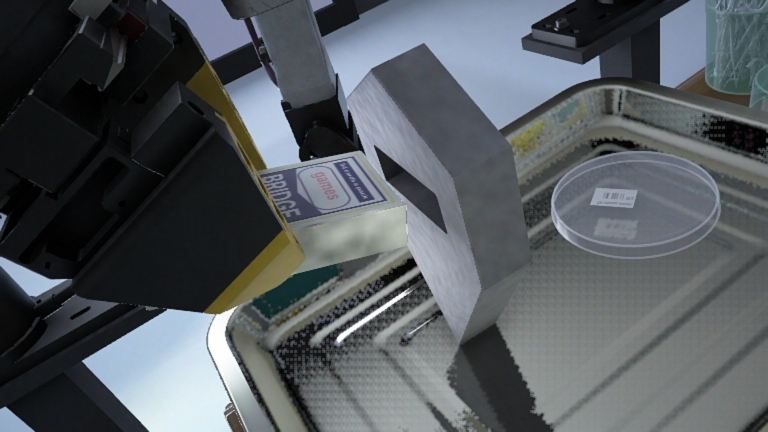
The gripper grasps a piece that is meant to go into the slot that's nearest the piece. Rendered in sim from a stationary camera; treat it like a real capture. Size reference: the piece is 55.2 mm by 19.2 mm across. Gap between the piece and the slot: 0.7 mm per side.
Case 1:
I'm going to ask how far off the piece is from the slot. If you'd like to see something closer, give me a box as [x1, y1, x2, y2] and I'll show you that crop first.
[250, 70, 500, 320]
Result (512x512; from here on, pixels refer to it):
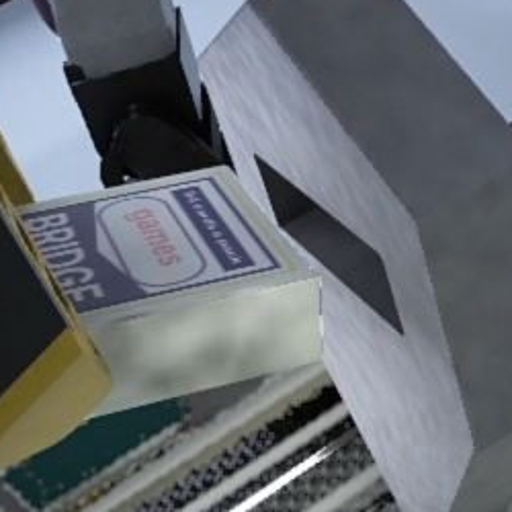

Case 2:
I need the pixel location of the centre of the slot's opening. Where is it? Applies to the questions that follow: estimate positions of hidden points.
(323, 238)

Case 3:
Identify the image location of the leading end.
(273, 254)

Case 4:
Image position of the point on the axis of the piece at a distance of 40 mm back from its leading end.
(82, 297)

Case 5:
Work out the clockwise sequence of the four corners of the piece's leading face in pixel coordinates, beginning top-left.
(228, 161), (321, 274), (325, 361), (235, 238)

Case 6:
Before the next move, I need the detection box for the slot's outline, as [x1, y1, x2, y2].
[252, 151, 405, 338]

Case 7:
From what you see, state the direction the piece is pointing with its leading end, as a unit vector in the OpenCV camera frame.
[0.94, -0.22, 0.26]

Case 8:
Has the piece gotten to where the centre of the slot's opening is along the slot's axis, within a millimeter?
no

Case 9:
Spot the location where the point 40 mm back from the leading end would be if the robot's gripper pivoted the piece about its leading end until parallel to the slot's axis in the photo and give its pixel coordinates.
(100, 348)

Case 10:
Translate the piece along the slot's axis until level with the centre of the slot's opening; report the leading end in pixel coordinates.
(320, 228)

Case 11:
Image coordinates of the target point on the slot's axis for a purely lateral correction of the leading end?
(277, 264)

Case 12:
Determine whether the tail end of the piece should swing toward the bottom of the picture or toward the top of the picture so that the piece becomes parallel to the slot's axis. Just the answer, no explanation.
down

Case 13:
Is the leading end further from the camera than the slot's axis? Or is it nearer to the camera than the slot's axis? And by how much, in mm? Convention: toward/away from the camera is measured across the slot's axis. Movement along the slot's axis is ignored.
nearer, 1.2 mm

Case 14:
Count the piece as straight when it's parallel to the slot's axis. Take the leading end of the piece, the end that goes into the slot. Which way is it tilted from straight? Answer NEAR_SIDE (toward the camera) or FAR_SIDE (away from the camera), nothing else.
FAR_SIDE

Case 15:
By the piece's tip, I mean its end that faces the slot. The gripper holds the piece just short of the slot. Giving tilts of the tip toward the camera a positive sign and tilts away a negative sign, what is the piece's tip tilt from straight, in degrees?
-3°

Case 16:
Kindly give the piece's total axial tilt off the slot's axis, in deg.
16°
